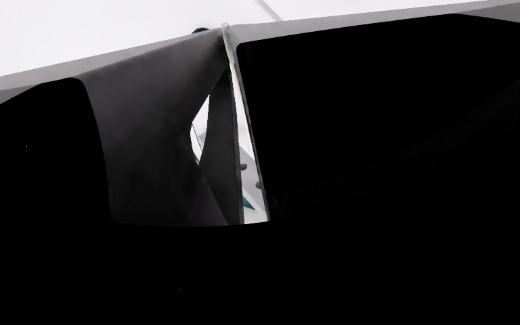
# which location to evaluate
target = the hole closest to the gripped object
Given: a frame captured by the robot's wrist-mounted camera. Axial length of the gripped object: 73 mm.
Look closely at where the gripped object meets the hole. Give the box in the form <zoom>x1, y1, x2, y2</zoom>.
<zoom>180, 100, 300, 220</zoom>
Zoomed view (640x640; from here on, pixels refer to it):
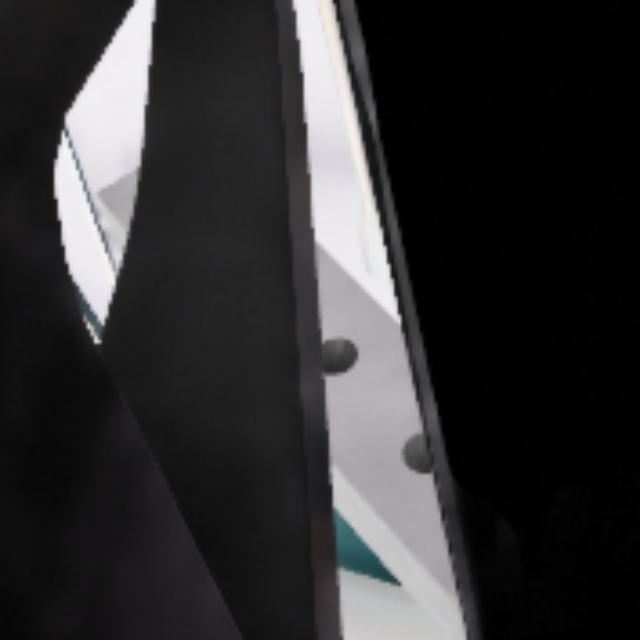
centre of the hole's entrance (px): [426, 452]
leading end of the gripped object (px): [389, 275]
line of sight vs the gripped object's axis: 32°
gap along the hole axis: 40.2 mm
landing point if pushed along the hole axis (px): [429, 470]
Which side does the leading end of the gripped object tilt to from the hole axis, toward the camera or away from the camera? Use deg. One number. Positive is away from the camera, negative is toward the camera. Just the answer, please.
7
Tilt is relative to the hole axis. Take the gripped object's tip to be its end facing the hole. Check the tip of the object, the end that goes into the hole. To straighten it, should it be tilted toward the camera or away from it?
Toward the camera
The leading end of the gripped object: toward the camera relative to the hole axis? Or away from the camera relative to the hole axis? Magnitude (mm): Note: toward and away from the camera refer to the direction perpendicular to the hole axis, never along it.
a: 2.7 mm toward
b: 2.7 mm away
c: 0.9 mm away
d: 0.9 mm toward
a
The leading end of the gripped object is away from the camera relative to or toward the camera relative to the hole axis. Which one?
toward
